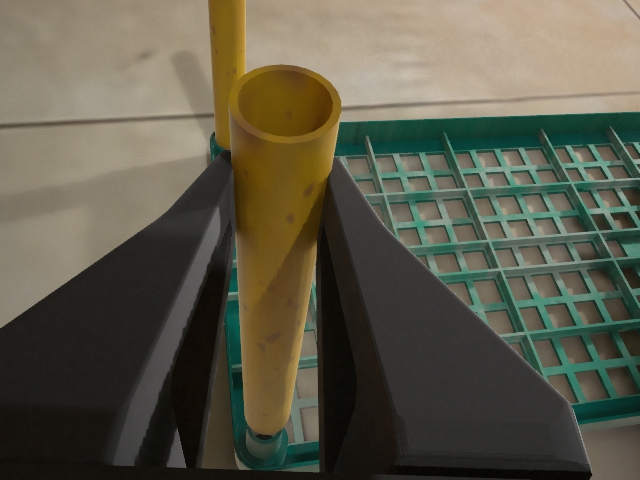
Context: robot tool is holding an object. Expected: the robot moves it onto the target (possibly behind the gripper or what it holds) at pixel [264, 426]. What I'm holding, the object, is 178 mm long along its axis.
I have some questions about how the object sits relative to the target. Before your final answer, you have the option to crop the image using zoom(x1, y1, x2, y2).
zoom(190, 340, 330, 480)
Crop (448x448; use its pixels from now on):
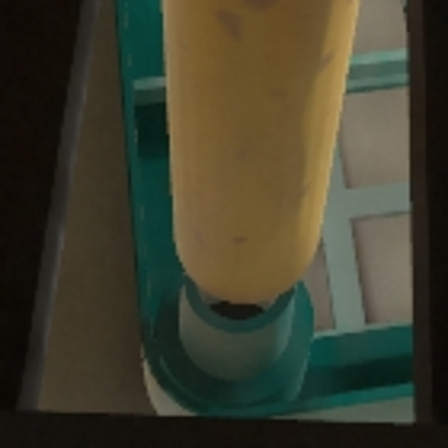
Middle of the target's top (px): (239, 275)
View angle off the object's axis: 17°

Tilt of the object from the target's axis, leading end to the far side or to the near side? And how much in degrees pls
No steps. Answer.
2° to the far side

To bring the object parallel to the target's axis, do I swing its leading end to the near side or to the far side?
Near side

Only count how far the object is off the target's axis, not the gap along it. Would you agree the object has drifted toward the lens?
No

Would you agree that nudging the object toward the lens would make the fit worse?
No
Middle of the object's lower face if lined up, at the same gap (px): (241, 264)
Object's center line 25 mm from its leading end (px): (250, 169)
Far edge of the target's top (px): (245, 219)
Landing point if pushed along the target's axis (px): (246, 241)
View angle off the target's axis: 17°
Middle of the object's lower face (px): (247, 230)
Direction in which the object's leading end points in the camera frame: [-0.10, 0.55, 0.83]
